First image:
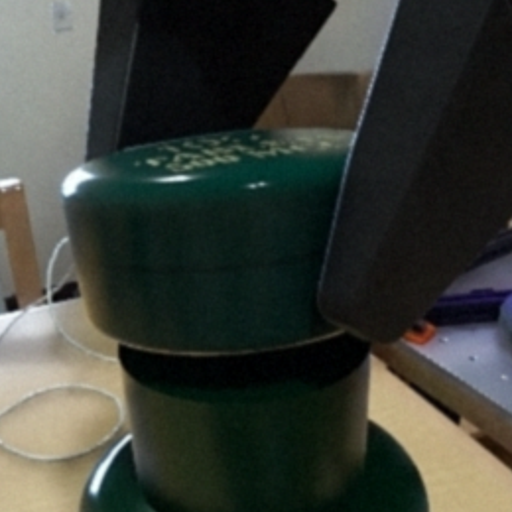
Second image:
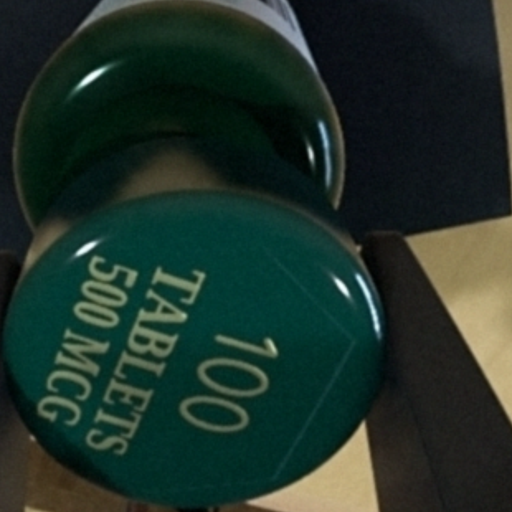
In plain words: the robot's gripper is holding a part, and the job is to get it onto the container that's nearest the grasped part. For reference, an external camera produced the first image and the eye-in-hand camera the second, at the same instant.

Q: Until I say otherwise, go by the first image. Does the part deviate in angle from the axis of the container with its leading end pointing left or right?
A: right

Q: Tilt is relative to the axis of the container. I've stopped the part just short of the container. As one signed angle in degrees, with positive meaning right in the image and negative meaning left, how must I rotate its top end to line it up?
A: 2°

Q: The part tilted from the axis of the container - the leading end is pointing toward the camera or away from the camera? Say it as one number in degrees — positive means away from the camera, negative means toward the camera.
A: -3

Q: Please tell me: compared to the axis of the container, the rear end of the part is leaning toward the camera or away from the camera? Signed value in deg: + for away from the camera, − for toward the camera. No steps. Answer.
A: 3

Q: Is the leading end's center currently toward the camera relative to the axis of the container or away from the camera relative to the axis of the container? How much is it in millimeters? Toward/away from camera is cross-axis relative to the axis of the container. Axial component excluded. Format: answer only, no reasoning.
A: 4.8 mm away

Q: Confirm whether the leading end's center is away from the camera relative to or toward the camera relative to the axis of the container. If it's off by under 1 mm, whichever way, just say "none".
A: away
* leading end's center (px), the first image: [241, 289]
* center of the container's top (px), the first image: [243, 336]
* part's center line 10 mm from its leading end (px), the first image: [233, 212]
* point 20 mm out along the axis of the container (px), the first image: [234, 174]
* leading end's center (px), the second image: [191, 290]
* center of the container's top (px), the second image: [164, 250]
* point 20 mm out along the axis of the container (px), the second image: [149, 341]
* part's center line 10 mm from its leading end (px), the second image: [193, 337]
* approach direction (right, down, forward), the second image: [0.09, -0.41, 0.91]
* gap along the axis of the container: 4.2 mm
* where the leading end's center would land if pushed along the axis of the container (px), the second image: [193, 274]
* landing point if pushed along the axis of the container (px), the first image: [243, 319]
